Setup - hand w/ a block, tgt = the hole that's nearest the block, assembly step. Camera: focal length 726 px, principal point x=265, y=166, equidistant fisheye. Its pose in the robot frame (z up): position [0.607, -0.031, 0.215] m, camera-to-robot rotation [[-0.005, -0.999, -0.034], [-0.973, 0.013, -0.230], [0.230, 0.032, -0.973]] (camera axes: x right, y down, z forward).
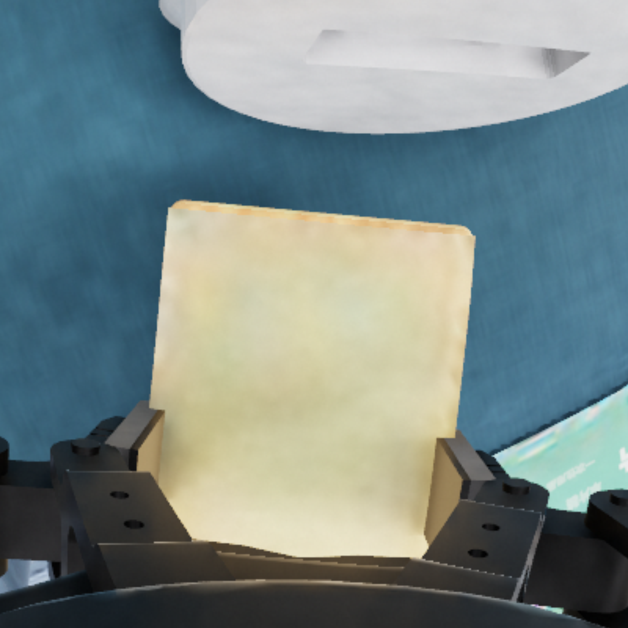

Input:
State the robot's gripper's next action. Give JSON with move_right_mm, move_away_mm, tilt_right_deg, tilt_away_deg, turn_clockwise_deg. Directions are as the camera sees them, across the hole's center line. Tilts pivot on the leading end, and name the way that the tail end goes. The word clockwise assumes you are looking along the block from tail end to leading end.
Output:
{"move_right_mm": 33.0, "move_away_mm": -4.2, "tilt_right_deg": 10, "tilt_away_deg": -6, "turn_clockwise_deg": 16}
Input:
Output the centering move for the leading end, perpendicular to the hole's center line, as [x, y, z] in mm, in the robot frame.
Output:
[4.2, -28.6, 16.6]
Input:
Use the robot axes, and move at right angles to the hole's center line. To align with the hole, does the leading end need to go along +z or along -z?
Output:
+z
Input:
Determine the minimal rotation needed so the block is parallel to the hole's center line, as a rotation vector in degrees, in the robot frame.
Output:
[2, 9, 7]
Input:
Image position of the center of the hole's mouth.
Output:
x=452, y=56
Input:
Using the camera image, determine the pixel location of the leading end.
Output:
x=323, y=211
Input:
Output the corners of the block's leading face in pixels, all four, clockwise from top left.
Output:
x=173, y=194, x=472, y=223, x=458, y=226, x=185, y=200
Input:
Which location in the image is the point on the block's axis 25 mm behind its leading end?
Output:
x=312, y=321
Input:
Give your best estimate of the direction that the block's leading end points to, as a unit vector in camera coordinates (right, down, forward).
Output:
[0.10, -0.99, 0.12]
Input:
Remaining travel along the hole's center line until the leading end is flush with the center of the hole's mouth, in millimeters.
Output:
33 mm
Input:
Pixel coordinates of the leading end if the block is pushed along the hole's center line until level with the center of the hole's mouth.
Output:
x=313, y=77
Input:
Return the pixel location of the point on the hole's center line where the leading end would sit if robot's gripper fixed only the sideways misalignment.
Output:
x=470, y=195
